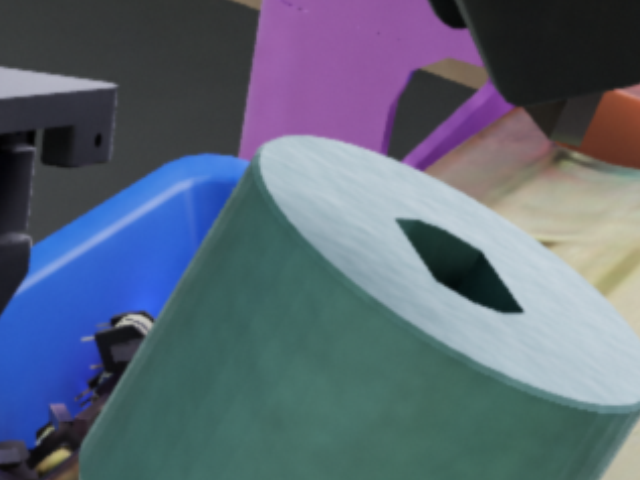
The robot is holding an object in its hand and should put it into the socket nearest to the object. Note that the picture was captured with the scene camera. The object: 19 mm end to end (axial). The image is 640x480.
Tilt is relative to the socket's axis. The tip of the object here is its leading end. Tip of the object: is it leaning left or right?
Right.
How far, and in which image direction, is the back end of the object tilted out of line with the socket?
7.0° to the left
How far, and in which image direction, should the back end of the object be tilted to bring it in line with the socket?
7.0° to the right
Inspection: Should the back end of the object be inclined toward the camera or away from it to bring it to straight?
The back end should be inclined 4.4° away from the camera.
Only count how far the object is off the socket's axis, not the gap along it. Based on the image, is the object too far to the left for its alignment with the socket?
Yes
